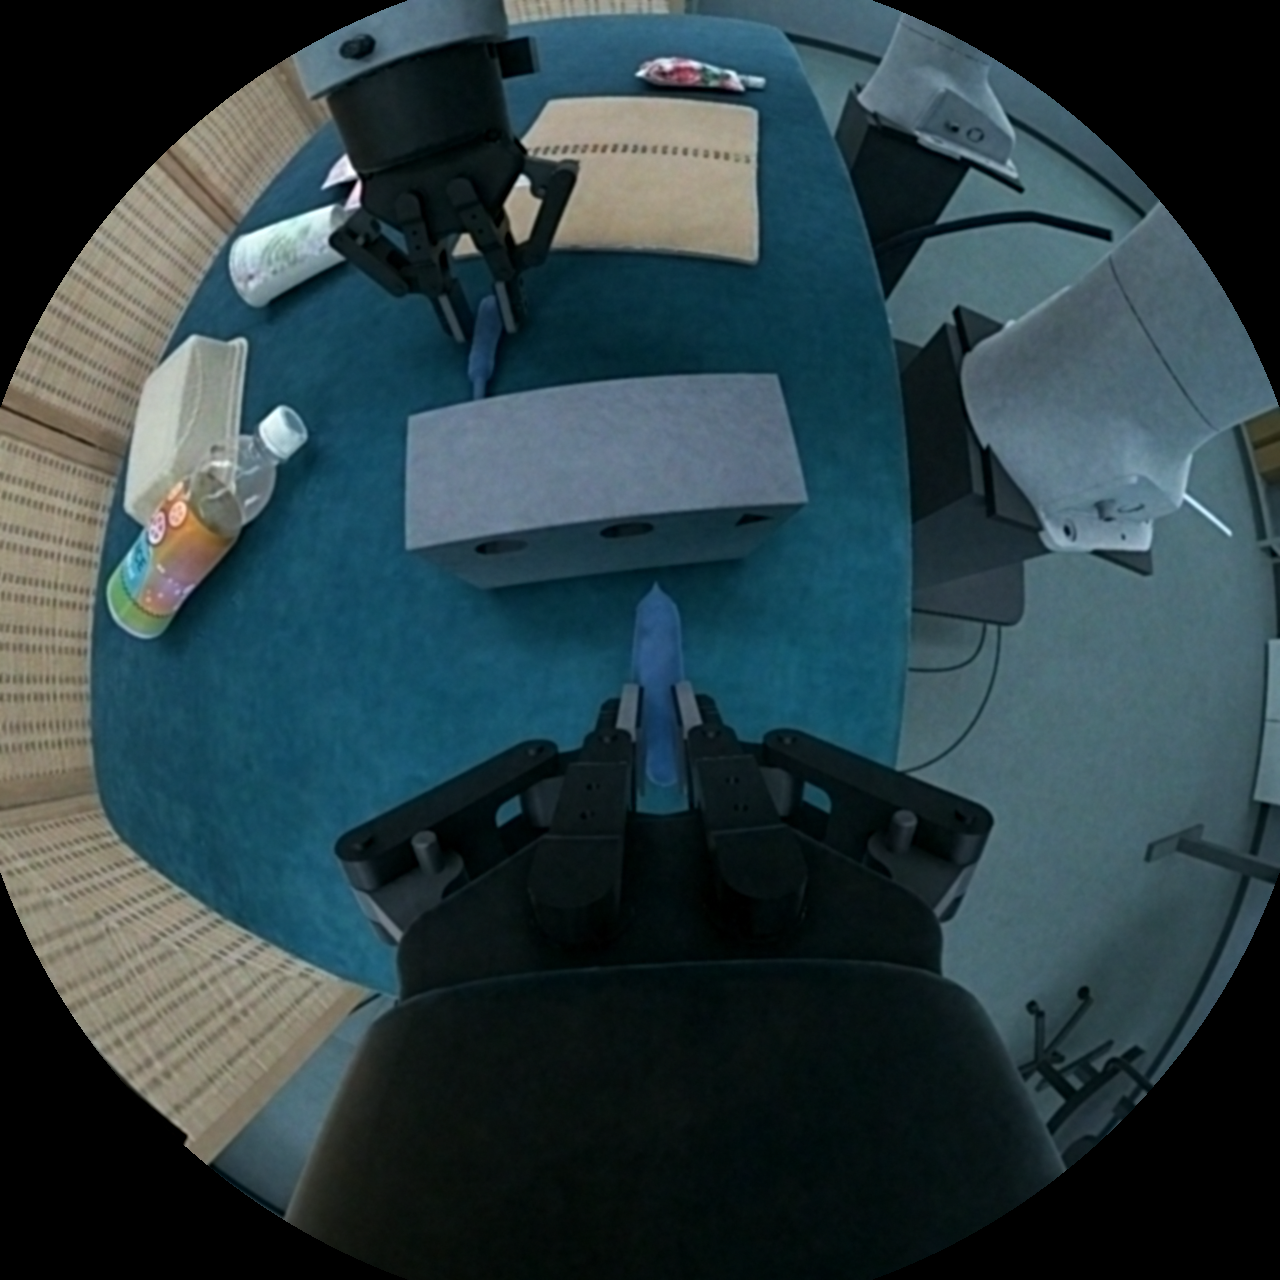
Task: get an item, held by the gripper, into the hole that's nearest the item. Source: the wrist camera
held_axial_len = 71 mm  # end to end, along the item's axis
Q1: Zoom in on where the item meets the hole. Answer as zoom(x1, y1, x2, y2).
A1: zoom(450, 440, 770, 760)
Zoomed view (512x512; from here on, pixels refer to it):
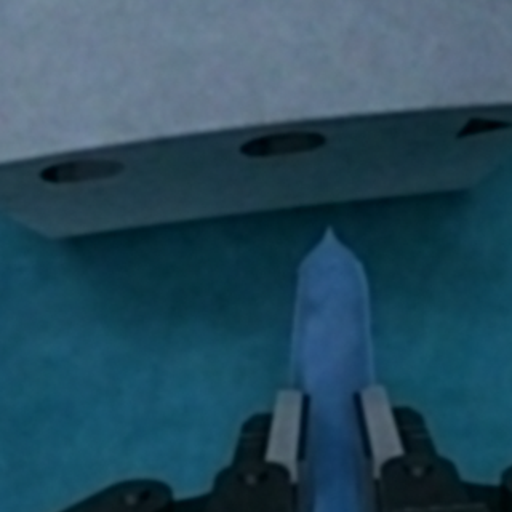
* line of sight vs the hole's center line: 74 degrees

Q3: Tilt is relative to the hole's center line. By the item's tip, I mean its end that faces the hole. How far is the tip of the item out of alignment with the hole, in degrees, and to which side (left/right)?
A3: 6 degrees, right

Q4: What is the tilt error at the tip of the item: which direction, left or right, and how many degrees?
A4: Right, 6°
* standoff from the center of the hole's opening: 1.8 cm
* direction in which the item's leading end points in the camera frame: [-0.02, -1.00, -0.08]

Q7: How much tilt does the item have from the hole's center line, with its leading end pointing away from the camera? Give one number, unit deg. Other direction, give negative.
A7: -7

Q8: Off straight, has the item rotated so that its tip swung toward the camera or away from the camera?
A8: Toward the camera
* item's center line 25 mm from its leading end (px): [331, 345]
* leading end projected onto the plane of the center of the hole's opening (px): [318, 141]
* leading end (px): [329, 225]
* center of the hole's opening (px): [284, 145]
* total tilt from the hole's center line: 9 degrees
